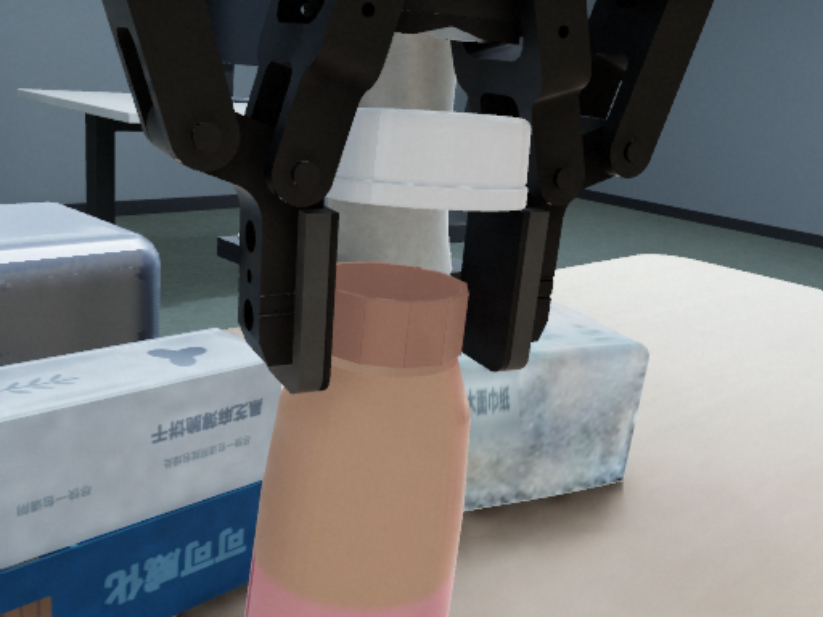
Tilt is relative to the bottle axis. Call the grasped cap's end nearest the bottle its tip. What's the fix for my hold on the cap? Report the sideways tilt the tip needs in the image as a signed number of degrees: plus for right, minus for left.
-2°
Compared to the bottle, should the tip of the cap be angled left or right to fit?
Left.
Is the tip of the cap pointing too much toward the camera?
Yes
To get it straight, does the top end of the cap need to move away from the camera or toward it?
Toward
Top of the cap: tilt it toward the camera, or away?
Toward
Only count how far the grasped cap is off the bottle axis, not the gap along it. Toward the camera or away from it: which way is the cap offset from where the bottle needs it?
Toward
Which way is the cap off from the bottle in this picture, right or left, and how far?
Right, 5.6 mm
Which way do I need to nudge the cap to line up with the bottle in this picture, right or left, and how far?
Left, 5.6 mm
